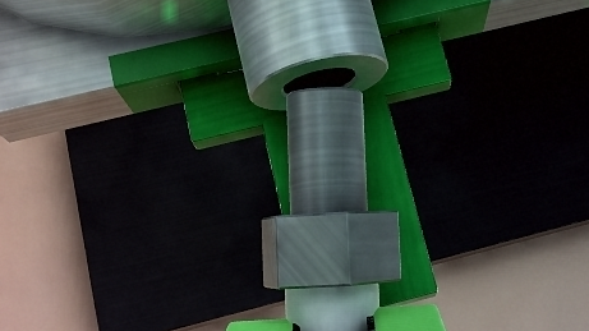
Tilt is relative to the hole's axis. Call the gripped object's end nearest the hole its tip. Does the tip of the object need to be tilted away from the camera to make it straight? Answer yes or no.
yes

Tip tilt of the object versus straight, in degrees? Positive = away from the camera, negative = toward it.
-9°

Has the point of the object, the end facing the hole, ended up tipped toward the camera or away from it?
Toward the camera

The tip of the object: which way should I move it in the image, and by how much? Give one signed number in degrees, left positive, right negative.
12°

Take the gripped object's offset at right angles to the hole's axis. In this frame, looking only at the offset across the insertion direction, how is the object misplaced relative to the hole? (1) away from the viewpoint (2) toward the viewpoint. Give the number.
2

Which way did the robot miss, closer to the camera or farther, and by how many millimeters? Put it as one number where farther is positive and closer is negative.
-9.0 mm
